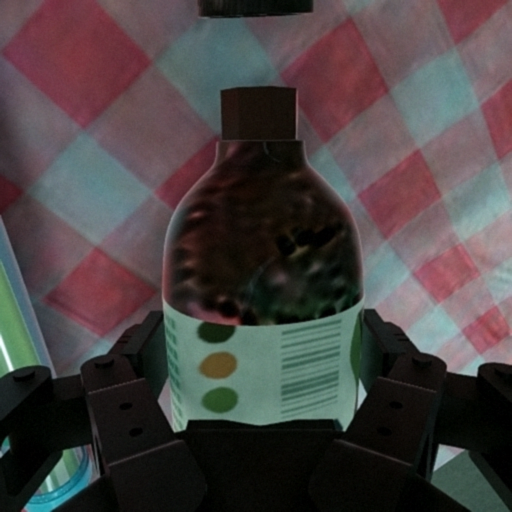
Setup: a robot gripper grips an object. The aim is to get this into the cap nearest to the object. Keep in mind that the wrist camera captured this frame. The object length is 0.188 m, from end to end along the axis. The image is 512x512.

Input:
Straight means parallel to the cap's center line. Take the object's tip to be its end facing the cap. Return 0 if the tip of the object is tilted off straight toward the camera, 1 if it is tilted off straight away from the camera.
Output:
1
